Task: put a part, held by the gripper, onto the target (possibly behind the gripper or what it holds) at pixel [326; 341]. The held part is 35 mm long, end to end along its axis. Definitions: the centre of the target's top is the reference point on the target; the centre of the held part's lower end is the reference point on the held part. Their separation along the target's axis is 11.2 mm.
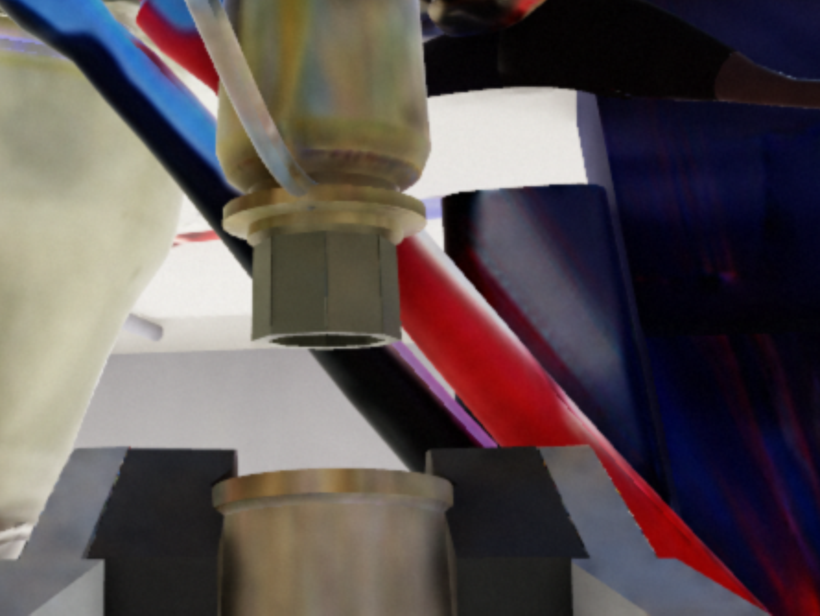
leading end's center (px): [332, 489]
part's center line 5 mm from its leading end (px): [334, 566]
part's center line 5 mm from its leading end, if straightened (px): [333, 566]
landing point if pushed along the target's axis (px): [329, 337]

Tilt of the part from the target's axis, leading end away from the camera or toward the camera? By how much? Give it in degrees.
9.3° away

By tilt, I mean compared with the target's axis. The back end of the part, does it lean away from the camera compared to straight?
No

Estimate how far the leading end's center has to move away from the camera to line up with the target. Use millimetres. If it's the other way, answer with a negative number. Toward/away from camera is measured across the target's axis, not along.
2.7

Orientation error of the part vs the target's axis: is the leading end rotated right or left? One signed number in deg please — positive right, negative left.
-0.4
